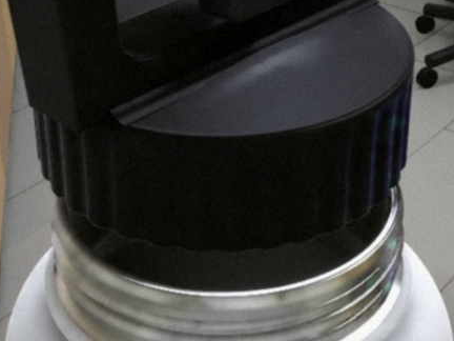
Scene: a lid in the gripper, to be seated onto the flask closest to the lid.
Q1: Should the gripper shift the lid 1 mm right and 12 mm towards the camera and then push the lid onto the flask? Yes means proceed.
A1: Yes. It's already straight, so go ahead.
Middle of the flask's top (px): [228, 187]
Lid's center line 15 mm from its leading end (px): [223, 74]
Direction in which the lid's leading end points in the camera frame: [-0.02, 0.82, 0.57]
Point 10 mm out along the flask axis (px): [227, 139]
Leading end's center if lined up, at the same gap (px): [228, 178]
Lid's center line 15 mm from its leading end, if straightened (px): [222, 73]
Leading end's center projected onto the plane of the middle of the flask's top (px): [223, 153]
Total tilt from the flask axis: 2 degrees
